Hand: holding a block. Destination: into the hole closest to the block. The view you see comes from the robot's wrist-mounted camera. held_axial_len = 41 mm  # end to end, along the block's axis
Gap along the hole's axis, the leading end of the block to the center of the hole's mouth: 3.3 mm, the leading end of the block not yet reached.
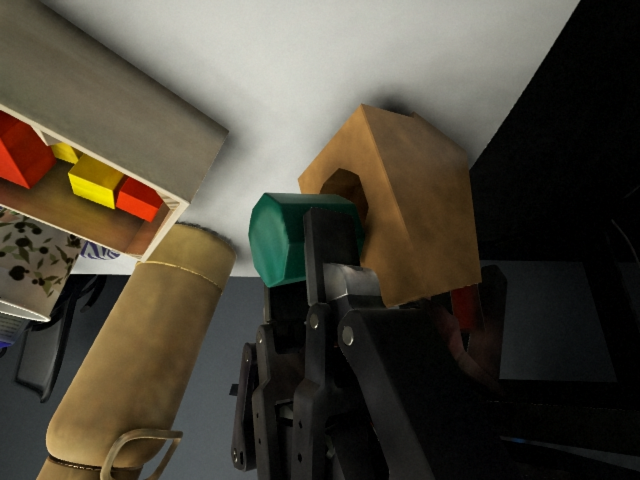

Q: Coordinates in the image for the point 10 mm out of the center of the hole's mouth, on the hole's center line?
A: (323, 208)
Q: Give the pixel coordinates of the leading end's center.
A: (338, 235)
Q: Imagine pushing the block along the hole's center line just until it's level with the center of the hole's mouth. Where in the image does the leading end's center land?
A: (343, 235)
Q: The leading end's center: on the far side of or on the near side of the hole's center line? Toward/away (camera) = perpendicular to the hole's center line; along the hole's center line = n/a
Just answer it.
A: near side
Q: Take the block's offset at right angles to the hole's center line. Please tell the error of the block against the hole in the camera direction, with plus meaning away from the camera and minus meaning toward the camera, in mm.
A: -3.0 mm
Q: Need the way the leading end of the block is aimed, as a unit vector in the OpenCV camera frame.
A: [0.82, -0.06, 0.57]
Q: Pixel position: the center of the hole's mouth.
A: (339, 208)
